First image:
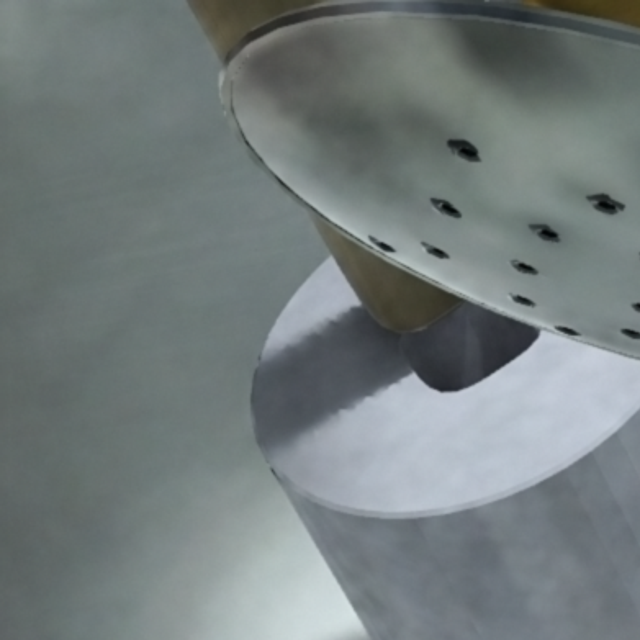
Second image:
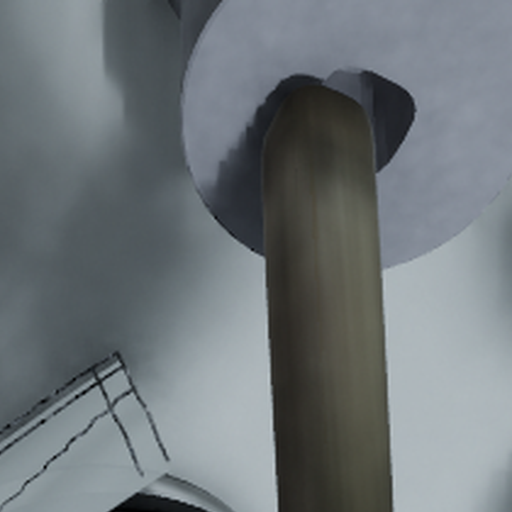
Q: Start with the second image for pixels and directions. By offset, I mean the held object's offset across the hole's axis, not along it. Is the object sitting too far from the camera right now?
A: No

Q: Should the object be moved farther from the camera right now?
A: Yes

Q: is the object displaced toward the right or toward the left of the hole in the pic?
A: toward the left

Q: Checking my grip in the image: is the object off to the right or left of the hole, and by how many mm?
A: Left, 7.7 mm

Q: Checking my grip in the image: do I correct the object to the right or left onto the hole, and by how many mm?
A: Right, 7.7 mm
